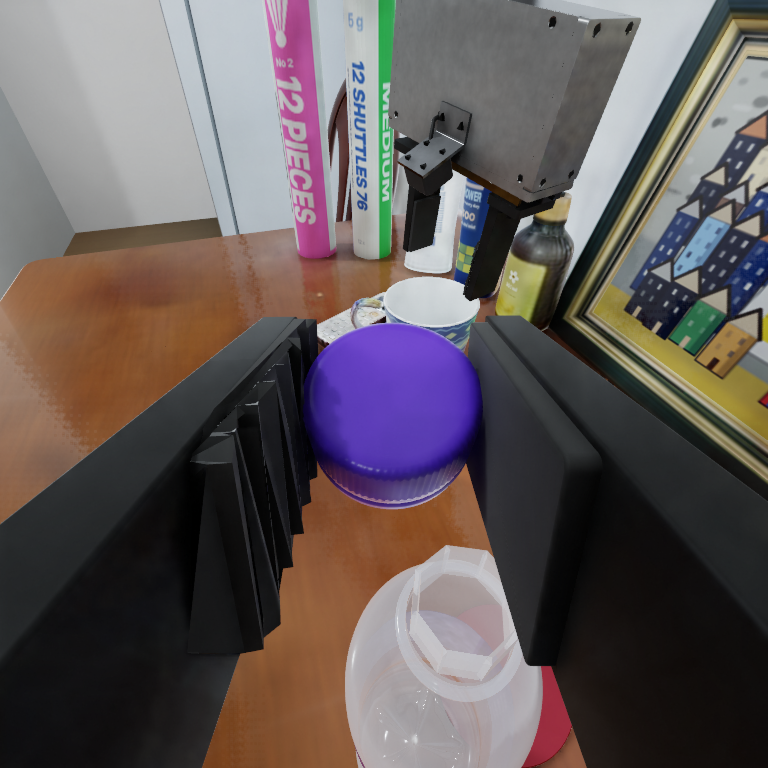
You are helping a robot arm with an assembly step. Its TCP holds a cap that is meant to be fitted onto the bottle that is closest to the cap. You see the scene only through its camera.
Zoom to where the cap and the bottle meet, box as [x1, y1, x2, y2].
[190, 328, 630, 768]
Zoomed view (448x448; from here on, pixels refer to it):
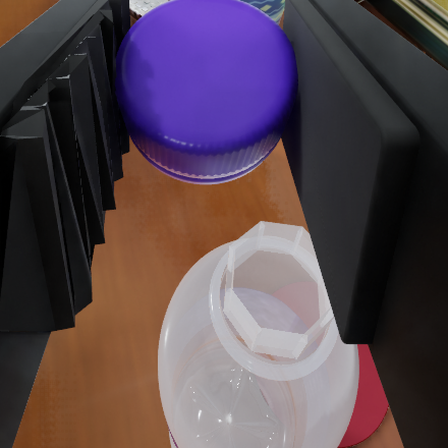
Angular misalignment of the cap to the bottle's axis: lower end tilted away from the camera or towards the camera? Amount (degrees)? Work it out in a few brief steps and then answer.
If it were straight, the cap would be seen about 41° from end-on
It's seen about 26° from end-on
Its tail end leans 41 - 26 = 15° towards the camera, so its lower end points away from the camera
Final answer: 15° away
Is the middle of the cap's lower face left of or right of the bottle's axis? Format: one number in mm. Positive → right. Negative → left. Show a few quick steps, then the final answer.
Lower end at [204, 107], bottle at [282, 275]
Gap along the axis ≈ 33.4 mm
Pushed straight on, it lands at [202, 196]
Its miss has a component of 90.4 px left
Scale that way ≈ 4.44 px/mm
Offset = 90.4 / 4.44 = 20.4 mm
Final answer: -20.4
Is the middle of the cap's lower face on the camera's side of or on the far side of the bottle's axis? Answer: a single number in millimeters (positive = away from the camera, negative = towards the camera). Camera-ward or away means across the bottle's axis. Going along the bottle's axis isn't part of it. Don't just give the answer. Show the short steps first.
Lower end at [204, 107], bottle at [282, 275]
Gap along the axis ≈ 33.4 mm
Pushed straight on, it lands at [202, 196]
Its miss has a component of 59.5 px away from the camera
Scale that way ≈ 4.25 px/mm
Offset = 59.5 / 4.25 = 14.0 mm
Final answer: 14.0
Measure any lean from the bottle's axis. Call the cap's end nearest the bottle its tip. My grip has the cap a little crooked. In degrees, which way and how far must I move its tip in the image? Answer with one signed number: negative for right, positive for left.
-3°
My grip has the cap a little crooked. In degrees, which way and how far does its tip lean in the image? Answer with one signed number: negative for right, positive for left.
3°
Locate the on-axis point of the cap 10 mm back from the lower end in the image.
[205, 81]
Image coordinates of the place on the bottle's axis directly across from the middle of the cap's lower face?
[311, 195]
